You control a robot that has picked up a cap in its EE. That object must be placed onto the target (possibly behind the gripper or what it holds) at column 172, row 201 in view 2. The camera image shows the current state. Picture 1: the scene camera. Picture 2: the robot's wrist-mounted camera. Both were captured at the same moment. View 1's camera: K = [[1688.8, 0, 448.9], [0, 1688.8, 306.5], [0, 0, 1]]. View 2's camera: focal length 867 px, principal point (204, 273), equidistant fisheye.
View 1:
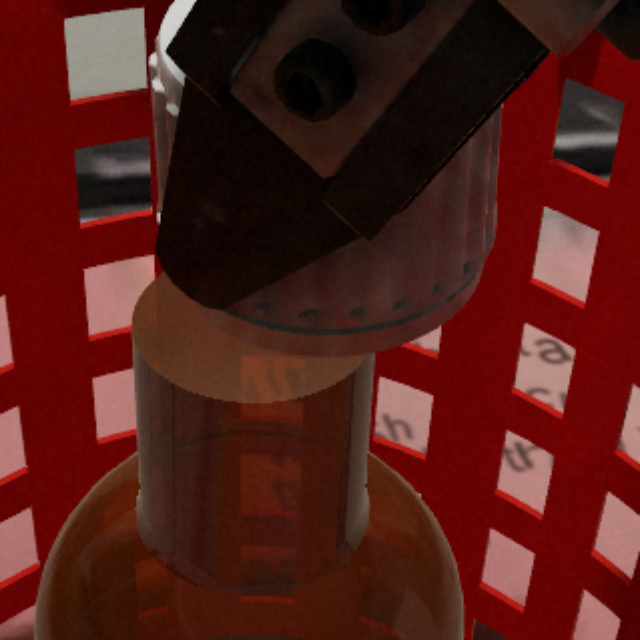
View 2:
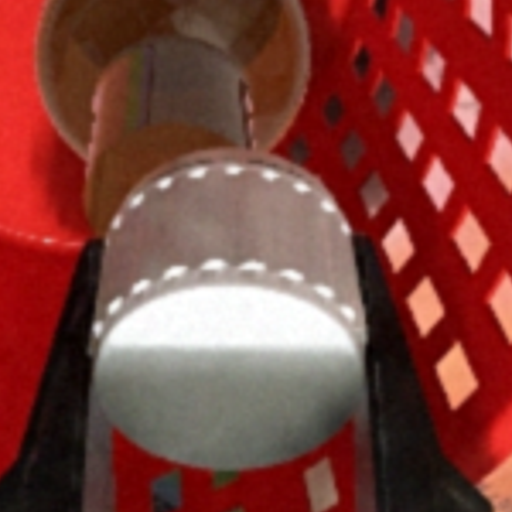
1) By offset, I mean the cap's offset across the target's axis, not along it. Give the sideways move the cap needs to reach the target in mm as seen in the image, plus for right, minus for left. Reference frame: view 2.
-7.2 mm
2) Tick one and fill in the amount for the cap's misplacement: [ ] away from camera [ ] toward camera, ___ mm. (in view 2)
Away from camera, 3.7 mm
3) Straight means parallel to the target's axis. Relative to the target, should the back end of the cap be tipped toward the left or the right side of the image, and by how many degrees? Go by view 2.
Toward the right side, 3 degrees
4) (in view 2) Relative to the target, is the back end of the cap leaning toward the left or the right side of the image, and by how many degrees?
Toward the left side, 3 degrees
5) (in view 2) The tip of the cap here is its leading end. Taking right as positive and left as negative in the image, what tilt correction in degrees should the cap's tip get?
-3°
